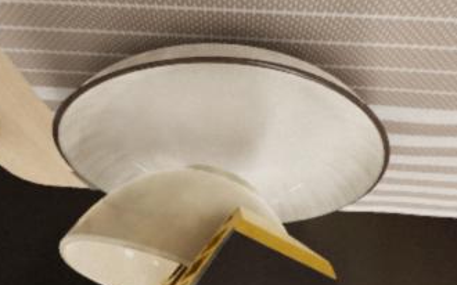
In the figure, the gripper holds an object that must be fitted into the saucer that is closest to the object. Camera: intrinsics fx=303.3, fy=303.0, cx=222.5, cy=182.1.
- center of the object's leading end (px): (218, 192)
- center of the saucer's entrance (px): (218, 176)
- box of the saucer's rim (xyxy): [63, 63, 379, 222]
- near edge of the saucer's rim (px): (229, 60)
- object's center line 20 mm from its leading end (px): (207, 220)
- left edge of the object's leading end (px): (174, 179)
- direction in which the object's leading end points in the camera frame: [0.30, -0.79, 0.53]
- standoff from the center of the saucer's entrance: 7 mm
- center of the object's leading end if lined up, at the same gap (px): (217, 186)
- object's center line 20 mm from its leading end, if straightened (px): (215, 223)
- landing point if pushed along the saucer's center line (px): (219, 182)
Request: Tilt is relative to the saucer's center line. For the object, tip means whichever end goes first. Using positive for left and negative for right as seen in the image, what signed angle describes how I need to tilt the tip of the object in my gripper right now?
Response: 13°
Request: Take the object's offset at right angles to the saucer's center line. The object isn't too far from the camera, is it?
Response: Yes, it is.
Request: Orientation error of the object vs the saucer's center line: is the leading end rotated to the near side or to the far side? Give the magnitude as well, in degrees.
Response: 7 deg to the far side
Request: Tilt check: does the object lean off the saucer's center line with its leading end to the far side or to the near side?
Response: far side
